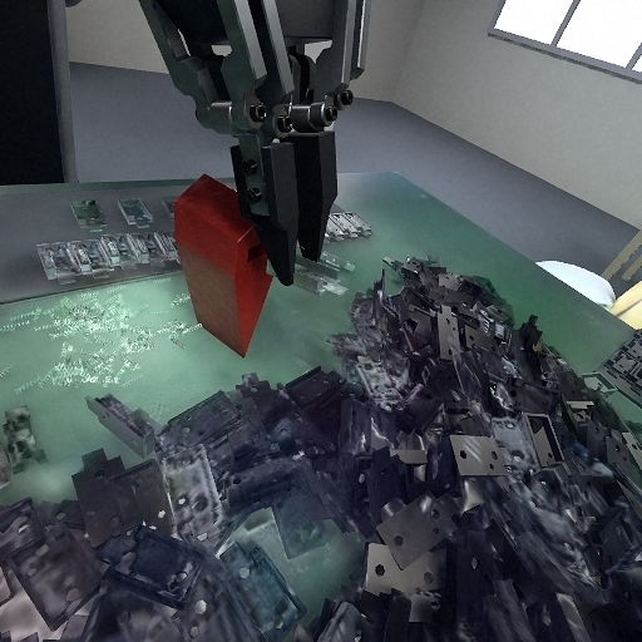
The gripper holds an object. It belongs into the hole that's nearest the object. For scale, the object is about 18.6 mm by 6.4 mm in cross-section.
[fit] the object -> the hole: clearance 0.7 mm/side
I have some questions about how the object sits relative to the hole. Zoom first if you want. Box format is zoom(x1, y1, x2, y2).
zoom(210, 200, 380, 370)
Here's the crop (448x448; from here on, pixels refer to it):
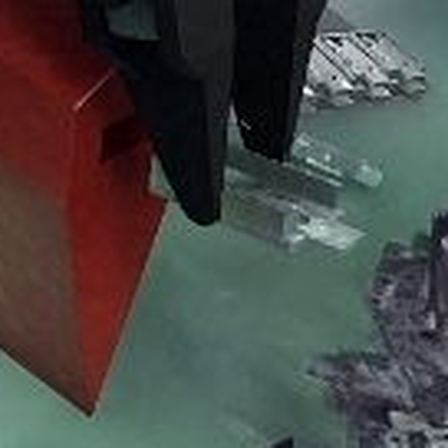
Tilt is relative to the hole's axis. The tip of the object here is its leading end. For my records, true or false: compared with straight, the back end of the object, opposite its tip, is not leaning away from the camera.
True
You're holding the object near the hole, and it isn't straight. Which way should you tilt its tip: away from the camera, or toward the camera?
toward
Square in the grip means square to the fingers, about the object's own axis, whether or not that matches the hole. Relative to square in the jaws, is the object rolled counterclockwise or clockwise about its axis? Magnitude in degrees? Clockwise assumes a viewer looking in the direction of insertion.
7.8 deg clockwise
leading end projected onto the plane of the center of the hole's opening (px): (144,138)
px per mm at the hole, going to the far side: 2.8
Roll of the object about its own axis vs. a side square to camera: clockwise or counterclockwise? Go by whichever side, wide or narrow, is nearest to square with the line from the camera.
counterclockwise
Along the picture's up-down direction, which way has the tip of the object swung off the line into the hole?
Downward
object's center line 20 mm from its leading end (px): (269,197)
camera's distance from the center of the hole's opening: 19.0 cm
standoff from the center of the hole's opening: 0.0089 m
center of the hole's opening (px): (138,128)
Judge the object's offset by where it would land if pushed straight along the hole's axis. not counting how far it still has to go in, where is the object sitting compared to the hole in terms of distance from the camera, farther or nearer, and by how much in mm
farther, 3.6 mm
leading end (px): (180,160)
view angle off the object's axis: 57.0 deg
